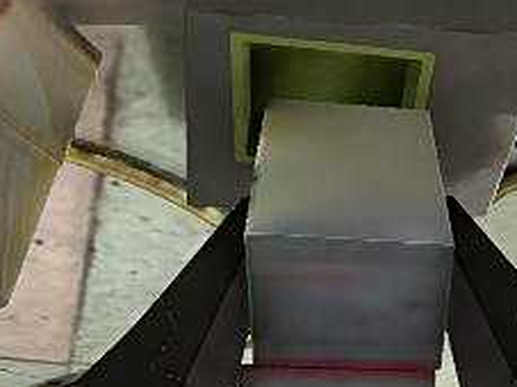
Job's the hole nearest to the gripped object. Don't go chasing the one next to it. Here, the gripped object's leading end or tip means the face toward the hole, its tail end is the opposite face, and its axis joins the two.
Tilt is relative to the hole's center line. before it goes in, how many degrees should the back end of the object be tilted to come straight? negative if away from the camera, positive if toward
-12°

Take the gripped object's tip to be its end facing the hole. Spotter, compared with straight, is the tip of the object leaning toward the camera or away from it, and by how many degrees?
Away from the camera, 12°

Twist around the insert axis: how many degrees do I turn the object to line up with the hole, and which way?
3°, clockwise

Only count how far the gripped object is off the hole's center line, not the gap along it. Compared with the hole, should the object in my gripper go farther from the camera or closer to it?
It should go closer to the camera.

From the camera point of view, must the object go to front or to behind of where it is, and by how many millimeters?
To front, 7 mm

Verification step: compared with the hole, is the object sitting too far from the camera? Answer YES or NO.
YES

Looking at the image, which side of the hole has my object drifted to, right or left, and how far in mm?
Right, 4 mm

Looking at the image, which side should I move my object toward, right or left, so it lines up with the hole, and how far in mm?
Left, 4 mm
